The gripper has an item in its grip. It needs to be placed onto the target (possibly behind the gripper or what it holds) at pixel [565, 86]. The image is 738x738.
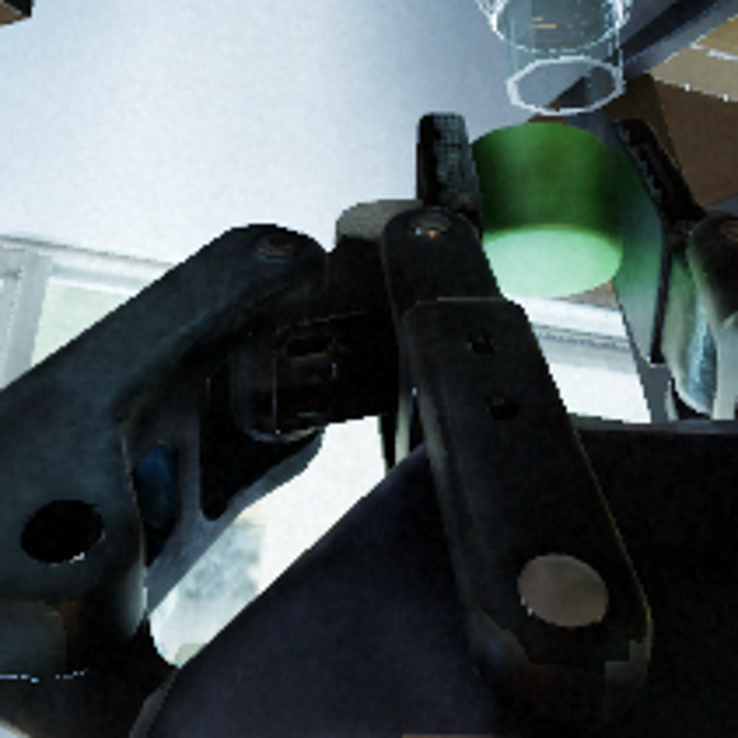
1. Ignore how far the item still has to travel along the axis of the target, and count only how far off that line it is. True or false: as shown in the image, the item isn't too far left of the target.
False
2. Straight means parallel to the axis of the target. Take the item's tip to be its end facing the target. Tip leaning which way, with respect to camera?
Away from the camera.
